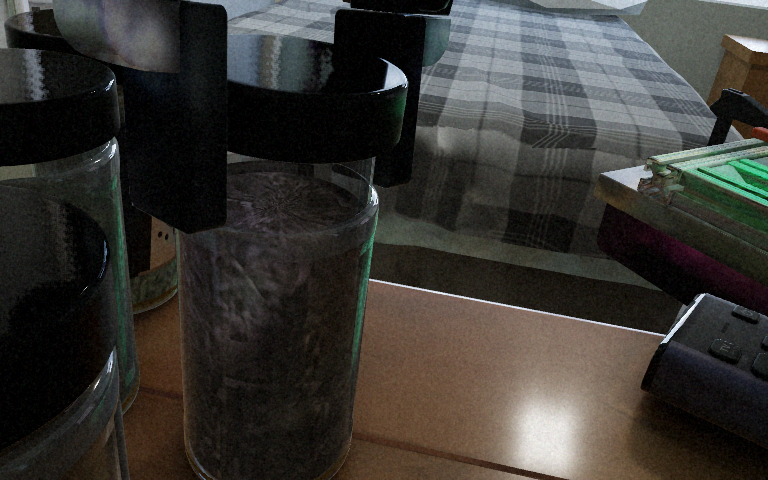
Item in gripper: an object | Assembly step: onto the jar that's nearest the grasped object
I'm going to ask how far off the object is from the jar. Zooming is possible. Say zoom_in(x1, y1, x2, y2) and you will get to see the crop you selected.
zoom_in(70, 0, 530, 460)
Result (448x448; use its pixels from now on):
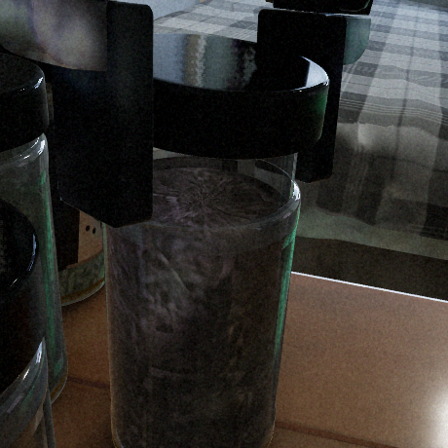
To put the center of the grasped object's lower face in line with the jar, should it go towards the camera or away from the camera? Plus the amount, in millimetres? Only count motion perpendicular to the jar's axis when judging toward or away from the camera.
away, 1 mm
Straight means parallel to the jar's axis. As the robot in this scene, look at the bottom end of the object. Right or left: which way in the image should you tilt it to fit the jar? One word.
right
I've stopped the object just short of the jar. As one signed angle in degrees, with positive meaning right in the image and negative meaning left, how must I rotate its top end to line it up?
-2°
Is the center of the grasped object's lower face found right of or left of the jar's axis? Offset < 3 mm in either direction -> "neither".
neither
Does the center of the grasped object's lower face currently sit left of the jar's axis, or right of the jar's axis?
right
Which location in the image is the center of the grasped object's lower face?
(214, 117)
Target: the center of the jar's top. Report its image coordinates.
(202, 181)
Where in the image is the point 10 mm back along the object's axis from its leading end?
(217, 69)
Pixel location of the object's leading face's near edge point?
(213, 159)
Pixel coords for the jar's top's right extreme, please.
(301, 186)
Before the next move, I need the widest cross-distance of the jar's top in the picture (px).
202 px
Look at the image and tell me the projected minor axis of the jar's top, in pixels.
83 px
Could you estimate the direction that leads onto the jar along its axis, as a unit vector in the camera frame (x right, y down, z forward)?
[-0.11, 0.87, 0.48]
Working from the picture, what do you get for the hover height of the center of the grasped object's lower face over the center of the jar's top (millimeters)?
15 mm
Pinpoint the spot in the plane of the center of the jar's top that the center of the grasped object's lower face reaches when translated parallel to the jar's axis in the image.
(211, 182)
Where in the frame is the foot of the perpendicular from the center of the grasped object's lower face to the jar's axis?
(205, 115)
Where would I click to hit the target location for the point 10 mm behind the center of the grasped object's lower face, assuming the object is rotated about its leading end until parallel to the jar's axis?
(216, 69)
